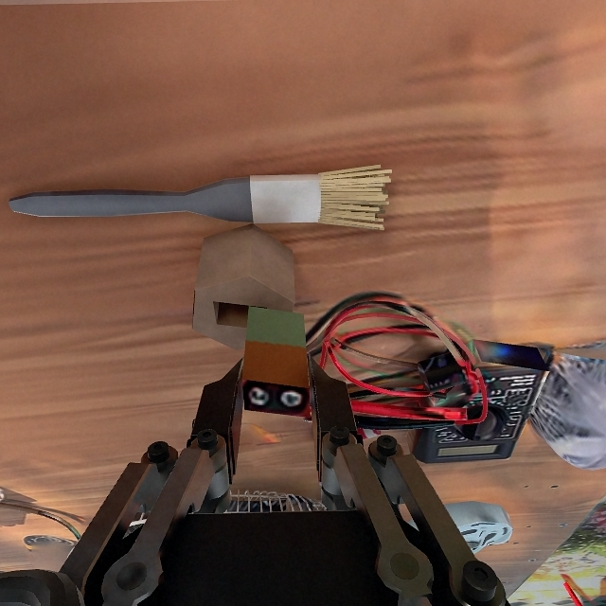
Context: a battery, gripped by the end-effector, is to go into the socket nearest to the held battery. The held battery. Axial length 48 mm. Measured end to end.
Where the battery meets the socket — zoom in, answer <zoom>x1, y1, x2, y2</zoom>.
<zoom>140, 190, 400, 450</zoom>
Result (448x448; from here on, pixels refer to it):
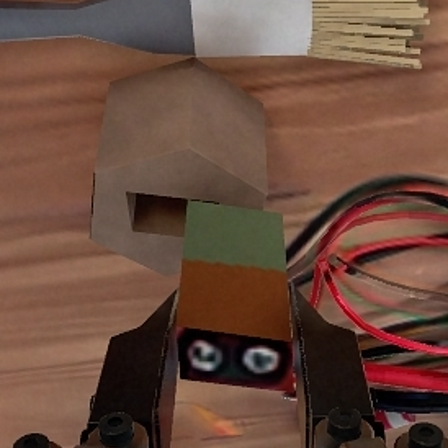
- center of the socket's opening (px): (176, 217)
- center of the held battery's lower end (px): (237, 230)
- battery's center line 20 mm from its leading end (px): (237, 279)
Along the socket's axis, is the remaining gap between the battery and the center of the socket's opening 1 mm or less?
no
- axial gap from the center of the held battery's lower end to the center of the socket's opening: 12.8 mm
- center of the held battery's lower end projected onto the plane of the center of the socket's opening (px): (237, 197)
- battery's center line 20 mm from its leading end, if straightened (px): (238, 289)
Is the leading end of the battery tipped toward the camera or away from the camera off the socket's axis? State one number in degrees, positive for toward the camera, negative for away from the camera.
-11
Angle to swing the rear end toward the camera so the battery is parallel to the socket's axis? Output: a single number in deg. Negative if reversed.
-11
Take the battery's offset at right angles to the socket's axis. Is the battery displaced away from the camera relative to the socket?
No
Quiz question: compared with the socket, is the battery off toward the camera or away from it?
Toward it
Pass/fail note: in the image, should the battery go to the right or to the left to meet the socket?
To the left
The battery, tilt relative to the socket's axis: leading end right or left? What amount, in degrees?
1 degree right
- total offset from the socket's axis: 19.5 mm
